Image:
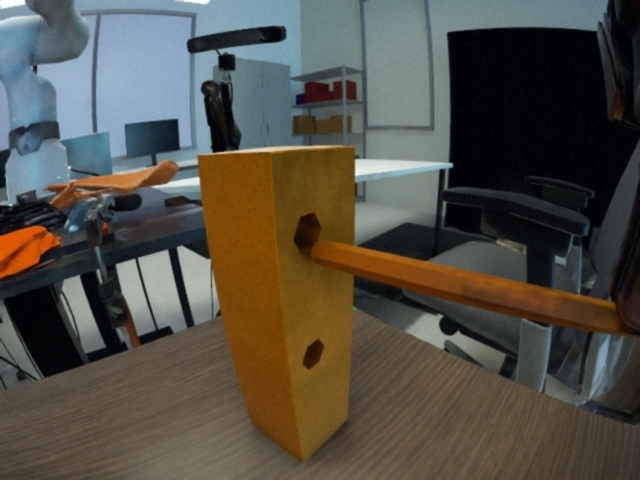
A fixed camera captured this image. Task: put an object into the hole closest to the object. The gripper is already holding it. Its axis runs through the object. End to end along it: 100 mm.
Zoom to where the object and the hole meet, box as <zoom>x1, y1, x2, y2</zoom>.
<zoom>270, 180, 440, 350</zoom>
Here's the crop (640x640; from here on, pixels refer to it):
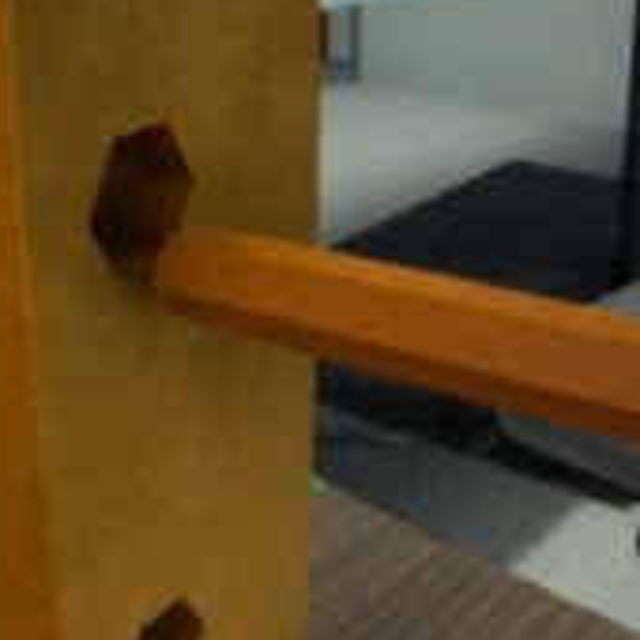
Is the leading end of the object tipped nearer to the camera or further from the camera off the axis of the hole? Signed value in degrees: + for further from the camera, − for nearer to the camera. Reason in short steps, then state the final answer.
Leading end at (177, 267)
30 mm back along its center line: (541, 351)
If it were straight, that would be at (543, 370)
The difference has a component of 6.5 px nearer to the camera
At about 4.72 px/mm, that's 6.5 / 4.72 = 1.4 mm
Its back end leans asin(1.4 / 30) = 3° that way, so its leading end points further from the camera
So: 3
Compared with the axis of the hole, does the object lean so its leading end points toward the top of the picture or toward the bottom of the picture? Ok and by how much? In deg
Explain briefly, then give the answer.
Leading end at (177, 267)
30 mm back along its center line: (541, 351)
If it were straight, that would be at (543, 370)
The difference has a component of 18.0 px toward the top of the picture
At about 16.04 px/mm, that's 18.0 / 16.04 = 1.1 mm
Its back end leans asin(1.1 / 30) = 2° that way, so its leading end points toward the bottom of the picture
So: Down, 2°
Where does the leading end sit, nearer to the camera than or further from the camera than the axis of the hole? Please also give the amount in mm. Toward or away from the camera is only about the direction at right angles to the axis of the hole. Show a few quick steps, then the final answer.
Leading end at (177, 267), hole at (143, 202)
Gap along the axis ≈ 3.5 mm
Pushed straight in, it lands at (143, 257)
Its miss has a component of 14.3 px further from the camera
Scale that way ≈ 8.11 px/mm
Offset = 14.3 / 8.11 = 1.8 mm
So: Further, 1.8 mm
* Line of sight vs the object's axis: 50°
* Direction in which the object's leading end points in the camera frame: [-0.75, -0.15, 0.64]
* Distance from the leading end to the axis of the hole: 4.5 mm
